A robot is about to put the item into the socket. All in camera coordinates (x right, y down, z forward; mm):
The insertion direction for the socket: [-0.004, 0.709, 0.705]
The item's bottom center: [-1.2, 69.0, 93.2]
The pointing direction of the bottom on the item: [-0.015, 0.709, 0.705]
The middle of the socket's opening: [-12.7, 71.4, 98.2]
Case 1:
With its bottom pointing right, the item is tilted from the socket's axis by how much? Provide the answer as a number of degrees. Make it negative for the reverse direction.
-1
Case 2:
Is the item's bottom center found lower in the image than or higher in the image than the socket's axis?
Lower
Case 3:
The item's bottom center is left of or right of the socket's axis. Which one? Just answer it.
Right
